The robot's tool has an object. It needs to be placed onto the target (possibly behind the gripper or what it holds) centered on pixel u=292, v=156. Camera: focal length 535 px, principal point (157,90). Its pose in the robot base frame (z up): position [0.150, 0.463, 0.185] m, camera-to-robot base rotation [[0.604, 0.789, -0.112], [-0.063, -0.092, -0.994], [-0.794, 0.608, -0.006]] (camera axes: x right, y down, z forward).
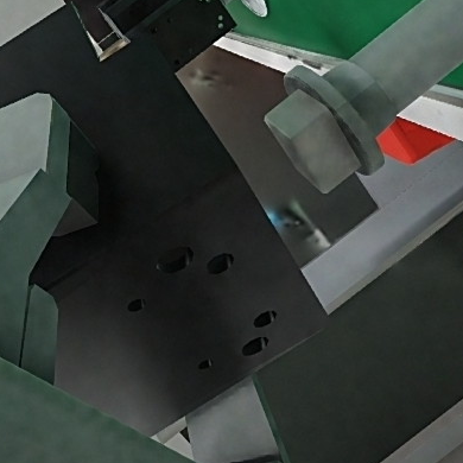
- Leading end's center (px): (243,183)
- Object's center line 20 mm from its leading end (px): (163,233)
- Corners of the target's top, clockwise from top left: (260,114), (289,140), (326,198), (296,169)
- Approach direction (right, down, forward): [0.79, -0.61, 0.01]
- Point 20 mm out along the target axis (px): (220,212)
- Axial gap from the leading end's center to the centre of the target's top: 12 mm
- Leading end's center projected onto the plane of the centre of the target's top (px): (289,147)
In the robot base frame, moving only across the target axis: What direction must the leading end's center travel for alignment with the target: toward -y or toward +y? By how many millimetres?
4 mm -y
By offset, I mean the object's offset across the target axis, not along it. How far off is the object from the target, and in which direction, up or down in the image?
2 mm up
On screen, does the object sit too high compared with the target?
Yes
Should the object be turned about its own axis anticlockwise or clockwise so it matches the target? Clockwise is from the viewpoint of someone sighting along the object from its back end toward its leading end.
Anticlockwise
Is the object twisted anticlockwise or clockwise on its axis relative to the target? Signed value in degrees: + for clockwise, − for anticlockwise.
12
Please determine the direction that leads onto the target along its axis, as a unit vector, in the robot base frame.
[0.00, 0.00, -1.00]
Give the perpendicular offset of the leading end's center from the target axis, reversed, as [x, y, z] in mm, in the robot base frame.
[2.5, -4.2, 0.0]
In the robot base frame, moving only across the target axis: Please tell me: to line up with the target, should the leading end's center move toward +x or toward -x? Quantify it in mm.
2 mm +x
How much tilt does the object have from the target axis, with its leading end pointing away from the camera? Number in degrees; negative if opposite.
0
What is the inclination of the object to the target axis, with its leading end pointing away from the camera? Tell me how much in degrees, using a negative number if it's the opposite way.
0
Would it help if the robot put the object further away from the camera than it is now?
Yes
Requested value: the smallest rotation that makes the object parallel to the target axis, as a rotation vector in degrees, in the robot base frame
[-1, 5, 0]
